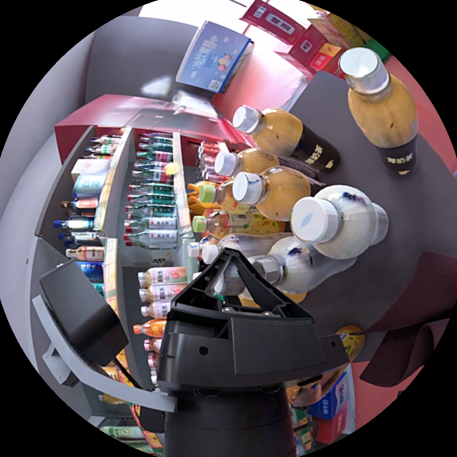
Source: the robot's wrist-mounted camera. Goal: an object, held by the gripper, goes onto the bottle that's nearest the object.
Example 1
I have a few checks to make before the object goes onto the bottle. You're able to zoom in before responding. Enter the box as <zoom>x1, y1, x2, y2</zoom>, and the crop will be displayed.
<zoom>200, 230, 300, 330</zoom>
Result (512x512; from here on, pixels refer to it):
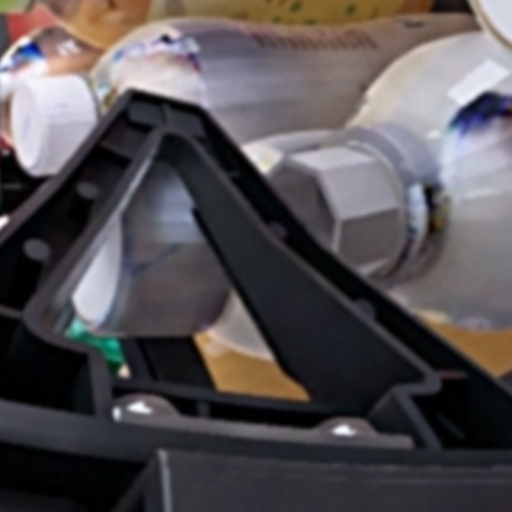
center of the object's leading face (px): (197, 239)
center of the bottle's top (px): (294, 223)
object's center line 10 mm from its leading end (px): (139, 239)
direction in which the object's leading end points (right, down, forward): [0.93, 0.12, 0.36]
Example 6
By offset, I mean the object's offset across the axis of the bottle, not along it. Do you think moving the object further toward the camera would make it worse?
Yes
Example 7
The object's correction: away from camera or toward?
Away from the camera.
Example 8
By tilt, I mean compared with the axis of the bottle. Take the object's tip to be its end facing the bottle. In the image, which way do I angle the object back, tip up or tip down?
Tip up
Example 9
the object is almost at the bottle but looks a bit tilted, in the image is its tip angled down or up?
its tip is angled down.
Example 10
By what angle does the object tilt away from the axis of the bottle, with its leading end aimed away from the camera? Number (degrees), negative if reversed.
-6
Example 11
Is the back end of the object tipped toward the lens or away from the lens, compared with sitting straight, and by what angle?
Away from the lens, 6°
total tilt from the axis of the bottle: 11°
